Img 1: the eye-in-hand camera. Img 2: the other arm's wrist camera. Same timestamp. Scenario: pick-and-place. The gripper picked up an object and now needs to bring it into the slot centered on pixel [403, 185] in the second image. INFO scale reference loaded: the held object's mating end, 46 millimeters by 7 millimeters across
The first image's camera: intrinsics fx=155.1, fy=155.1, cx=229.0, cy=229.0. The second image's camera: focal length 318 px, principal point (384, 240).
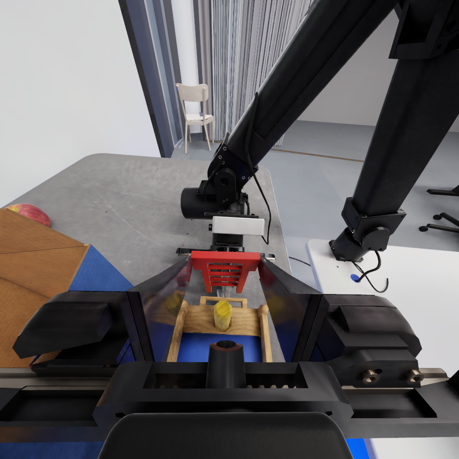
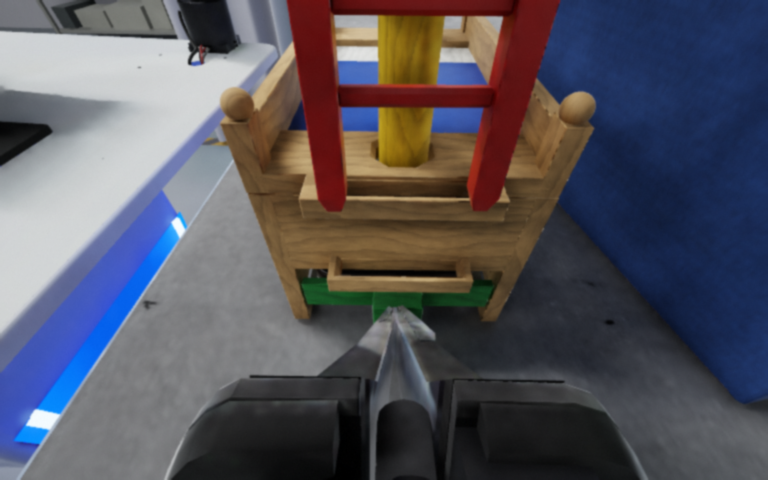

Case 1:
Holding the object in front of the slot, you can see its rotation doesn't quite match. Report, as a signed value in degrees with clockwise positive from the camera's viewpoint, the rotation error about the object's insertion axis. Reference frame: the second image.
-2 degrees

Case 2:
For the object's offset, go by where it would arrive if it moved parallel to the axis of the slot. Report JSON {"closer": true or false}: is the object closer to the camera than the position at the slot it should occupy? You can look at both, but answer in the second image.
{"closer": true}

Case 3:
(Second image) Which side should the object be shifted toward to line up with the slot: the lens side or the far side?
the far side

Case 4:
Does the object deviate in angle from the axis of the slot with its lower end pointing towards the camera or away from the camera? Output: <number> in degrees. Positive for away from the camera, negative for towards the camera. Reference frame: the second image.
-4

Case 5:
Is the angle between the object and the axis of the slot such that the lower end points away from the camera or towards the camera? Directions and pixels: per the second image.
towards

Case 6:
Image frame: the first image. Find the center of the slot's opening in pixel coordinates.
(223, 302)

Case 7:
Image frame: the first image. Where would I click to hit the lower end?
(223, 291)

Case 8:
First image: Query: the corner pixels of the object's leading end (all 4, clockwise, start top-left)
(207, 289), (240, 289), (240, 293), (207, 292)

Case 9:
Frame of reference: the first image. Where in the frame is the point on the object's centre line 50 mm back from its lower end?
(224, 277)

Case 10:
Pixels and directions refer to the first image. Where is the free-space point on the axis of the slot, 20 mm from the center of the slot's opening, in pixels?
(223, 297)

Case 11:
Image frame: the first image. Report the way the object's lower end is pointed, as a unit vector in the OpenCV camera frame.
[-0.04, 0.61, 0.79]

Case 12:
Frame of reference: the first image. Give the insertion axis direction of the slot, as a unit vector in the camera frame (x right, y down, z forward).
[-0.05, 0.67, 0.74]

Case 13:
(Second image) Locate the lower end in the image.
(407, 207)

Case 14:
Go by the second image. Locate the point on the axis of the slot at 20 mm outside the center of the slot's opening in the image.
(407, 123)

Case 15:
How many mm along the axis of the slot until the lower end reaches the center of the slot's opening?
2.8 mm

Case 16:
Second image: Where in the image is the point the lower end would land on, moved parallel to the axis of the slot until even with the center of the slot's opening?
(406, 215)

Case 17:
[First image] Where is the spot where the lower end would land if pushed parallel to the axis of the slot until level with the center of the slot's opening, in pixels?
(223, 292)
